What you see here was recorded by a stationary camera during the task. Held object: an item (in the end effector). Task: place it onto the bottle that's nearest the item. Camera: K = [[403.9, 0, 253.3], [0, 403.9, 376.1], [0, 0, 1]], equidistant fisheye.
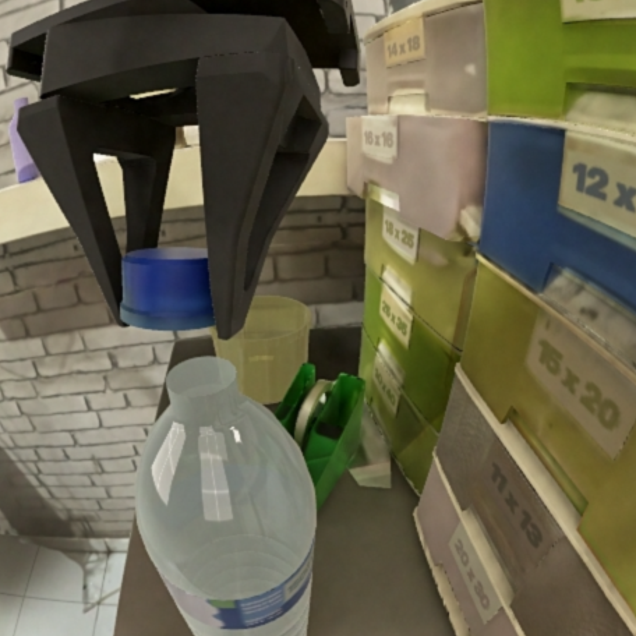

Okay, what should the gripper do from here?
Swing the item's top 9 degrees left and 8 degrees toward the camera, pivoting on its bottom. Shift the item 0.0050 m right and 0.0022 m away from the camera. Then slide it straight on.
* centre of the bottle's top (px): (200,375)
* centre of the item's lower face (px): (175,313)
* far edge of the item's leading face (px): (172,300)
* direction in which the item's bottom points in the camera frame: [-0.06, 0.91, 0.41]
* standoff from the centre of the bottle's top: 0.0265 m
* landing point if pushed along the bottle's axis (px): (187,380)
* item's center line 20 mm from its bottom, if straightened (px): (164,255)
